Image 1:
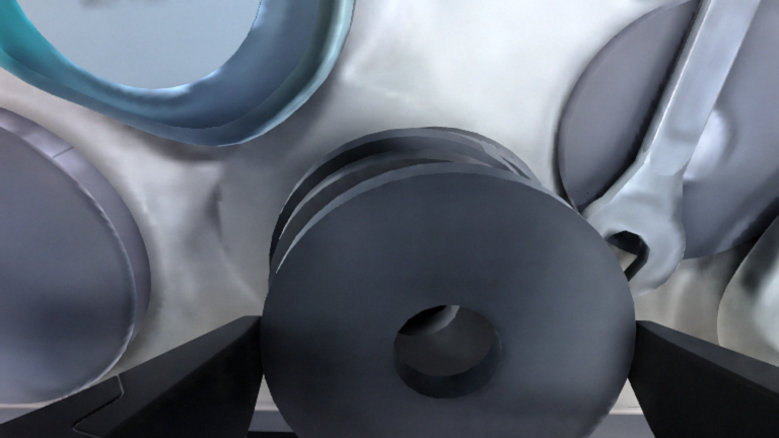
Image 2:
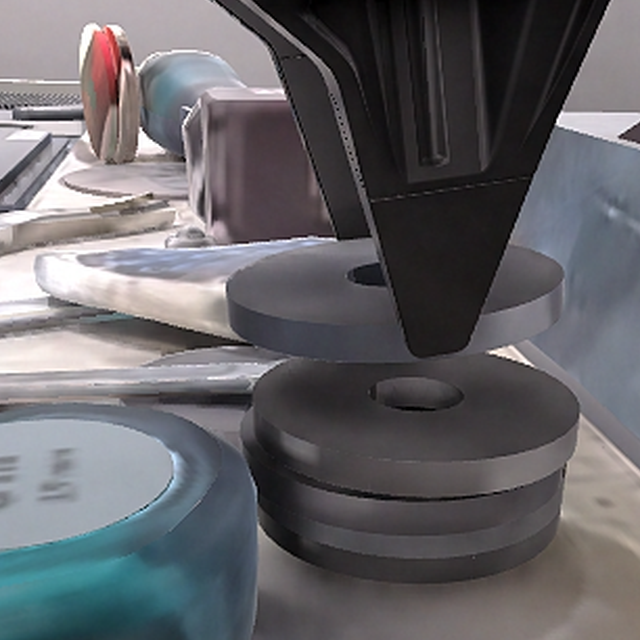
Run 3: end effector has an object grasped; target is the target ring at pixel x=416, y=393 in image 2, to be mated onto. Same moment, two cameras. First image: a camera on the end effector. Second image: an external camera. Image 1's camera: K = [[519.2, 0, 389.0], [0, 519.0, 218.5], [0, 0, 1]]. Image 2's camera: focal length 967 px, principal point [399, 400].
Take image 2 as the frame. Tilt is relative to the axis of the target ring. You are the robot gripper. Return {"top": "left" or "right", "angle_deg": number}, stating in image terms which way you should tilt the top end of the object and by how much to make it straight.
{"top": "right", "angle_deg": 5}

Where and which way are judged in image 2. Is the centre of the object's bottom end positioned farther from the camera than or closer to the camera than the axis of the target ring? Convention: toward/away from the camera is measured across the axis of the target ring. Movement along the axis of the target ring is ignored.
Farther

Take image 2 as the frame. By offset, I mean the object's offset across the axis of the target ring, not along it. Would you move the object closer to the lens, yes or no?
Yes

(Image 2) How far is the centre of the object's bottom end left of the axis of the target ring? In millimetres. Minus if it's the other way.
5.6

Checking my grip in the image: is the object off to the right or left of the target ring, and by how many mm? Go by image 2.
Left, 5.6 mm
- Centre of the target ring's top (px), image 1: [416, 300]
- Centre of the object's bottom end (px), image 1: [443, 333]
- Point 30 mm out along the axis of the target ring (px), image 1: [423, 385]
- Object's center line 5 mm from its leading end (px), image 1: [445, 346]
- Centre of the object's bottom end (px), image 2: [395, 306]
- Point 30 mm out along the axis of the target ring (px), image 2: [423, 264]
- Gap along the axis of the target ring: 19.4 mm
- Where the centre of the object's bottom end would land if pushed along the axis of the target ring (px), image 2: [392, 387]
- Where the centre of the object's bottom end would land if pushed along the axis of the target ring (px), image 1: [436, 284]
